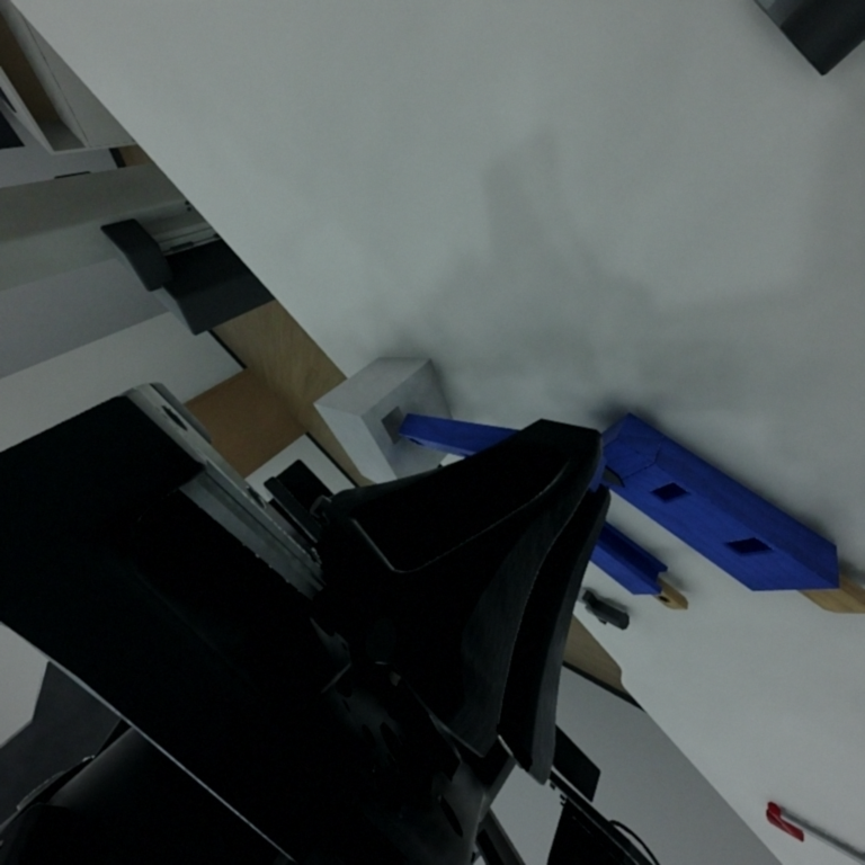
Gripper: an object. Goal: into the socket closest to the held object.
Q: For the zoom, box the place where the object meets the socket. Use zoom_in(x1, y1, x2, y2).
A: zoom_in(350, 340, 530, 520)
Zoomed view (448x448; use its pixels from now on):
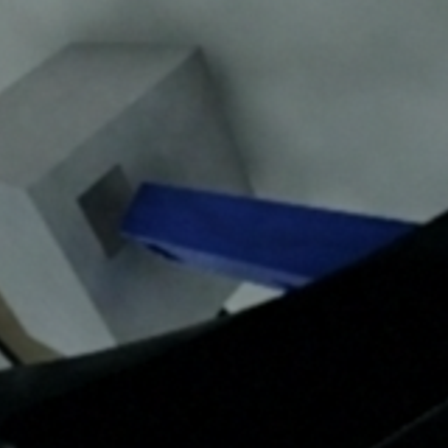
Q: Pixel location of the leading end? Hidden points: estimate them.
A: (155, 222)
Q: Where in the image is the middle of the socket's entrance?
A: (114, 212)
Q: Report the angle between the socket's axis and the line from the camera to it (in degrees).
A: 41 degrees
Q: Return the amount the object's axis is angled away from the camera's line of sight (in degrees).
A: 38 degrees
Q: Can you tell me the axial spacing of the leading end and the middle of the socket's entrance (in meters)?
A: 0.0038 m
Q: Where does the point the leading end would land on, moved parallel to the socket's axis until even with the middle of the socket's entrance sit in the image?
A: (143, 218)
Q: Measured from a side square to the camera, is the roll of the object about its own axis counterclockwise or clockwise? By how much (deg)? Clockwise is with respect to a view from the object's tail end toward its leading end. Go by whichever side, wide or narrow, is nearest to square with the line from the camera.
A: Clockwise, 16 degrees
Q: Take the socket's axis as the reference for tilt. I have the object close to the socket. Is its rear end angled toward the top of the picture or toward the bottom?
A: Top
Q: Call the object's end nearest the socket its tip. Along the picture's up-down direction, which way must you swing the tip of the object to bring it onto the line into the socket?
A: Upward
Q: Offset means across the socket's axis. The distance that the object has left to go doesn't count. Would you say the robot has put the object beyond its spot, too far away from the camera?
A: Yes
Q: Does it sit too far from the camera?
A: Yes.
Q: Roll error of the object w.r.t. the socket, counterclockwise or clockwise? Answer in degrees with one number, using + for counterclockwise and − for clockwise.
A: 26
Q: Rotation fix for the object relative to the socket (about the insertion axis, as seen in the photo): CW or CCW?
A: CW
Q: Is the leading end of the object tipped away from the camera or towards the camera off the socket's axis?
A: Away
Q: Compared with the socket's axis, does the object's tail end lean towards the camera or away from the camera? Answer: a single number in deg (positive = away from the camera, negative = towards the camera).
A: -6
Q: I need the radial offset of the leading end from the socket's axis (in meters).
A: 0.0087 m
